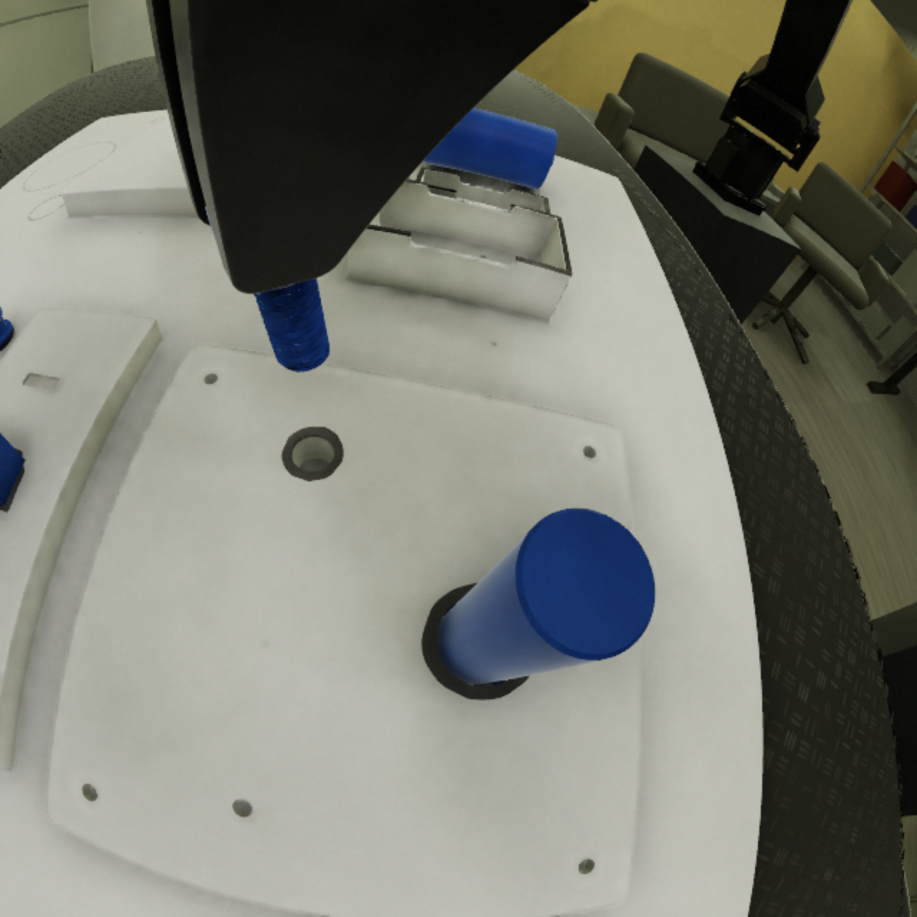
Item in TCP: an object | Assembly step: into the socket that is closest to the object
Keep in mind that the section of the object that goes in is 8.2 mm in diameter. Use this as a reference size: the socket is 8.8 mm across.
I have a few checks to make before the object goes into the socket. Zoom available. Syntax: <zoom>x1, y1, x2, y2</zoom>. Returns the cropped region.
<zoom>130, 230, 400, 500</zoom>
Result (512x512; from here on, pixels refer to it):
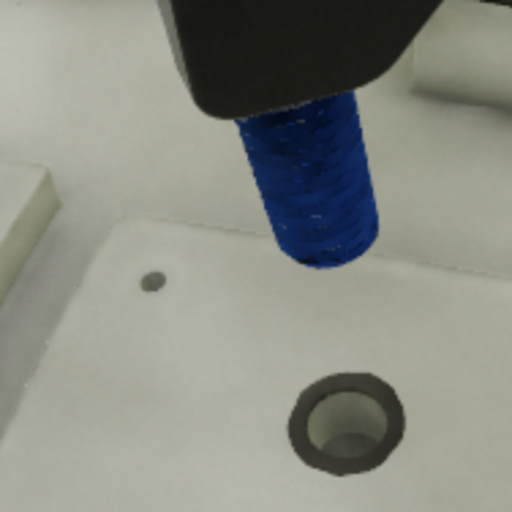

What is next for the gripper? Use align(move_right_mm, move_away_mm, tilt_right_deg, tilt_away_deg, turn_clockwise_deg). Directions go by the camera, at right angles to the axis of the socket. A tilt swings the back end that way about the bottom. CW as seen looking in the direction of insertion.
align(0.1, 0.0, 8, 3, 0)

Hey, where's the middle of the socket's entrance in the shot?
(346, 421)

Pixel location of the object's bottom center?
(327, 229)

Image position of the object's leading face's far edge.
(325, 191)

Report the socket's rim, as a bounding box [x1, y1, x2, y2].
[307, 387, 387, 458]

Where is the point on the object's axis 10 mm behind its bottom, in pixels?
(303, 138)

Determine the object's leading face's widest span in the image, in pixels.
105

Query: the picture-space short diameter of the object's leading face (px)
77

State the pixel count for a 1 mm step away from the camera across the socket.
8.0

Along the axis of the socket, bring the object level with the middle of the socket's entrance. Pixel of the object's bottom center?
(346, 421)

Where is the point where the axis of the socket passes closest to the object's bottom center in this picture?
(329, 229)

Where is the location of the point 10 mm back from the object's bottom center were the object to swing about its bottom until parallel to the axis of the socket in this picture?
(322, 132)
